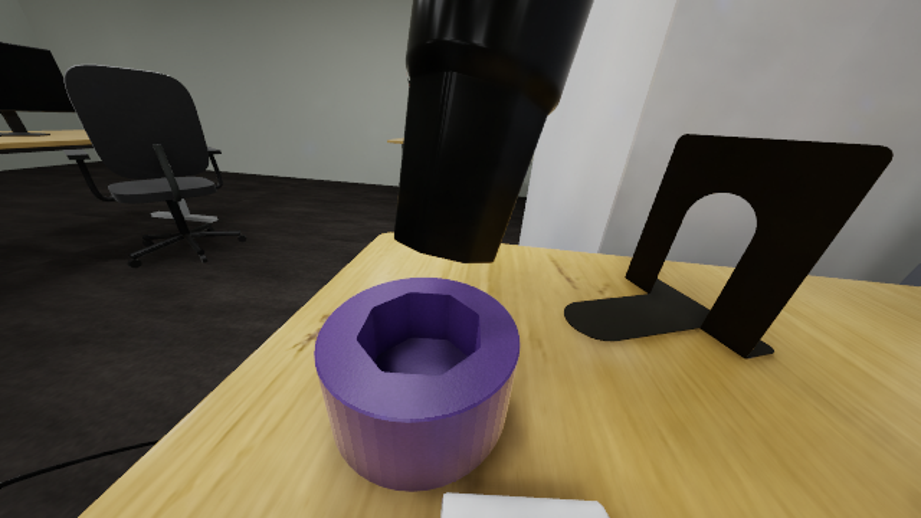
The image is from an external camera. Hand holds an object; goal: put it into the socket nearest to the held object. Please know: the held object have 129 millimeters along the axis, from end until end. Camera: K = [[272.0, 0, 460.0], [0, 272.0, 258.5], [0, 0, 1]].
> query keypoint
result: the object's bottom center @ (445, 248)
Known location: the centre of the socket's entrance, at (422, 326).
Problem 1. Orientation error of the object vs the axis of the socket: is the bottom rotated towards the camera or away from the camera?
towards

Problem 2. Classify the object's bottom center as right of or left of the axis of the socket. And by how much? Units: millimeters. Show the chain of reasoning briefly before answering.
Bottom at (445, 248), socket at (422, 326)
Gap along the axis ≈ 36.8 mm
Pushed straight in, it lands at (442, 305)
Its miss has a component of 20.1 px right
Scale that way ≈ 1.82 px/mm
Offset = 20.1 / 1.82 = 11.0 mm
Answer: 11.0 mm right

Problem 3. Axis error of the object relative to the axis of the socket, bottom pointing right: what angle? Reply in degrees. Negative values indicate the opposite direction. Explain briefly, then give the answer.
Bottom at (445, 248)
50 mm back along its center line: (468, 148)
If it were straight, that would be at (449, 144)
The difference has a component of 21.2 px right
At about 2.17 px/mm, that's 21.2 / 2.17 = 9.8 mm
Its rear end leans asin(9.8 / 50) = 11° that way, so its bottom points left
Answer: -11

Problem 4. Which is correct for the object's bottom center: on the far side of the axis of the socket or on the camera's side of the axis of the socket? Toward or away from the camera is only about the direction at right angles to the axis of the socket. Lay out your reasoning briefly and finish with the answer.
Bottom at (445, 248), socket at (422, 326)
Gap along the axis ≈ 36.8 mm
Pushed straight in, it lands at (442, 305)
Its miss has a component of 20.5 px away from the camera
Scale that way ≈ 1.16 px/mm
Offset = 20.5 / 1.16 = 17.7 mm
Answer: far side

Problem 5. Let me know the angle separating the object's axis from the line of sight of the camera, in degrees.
79
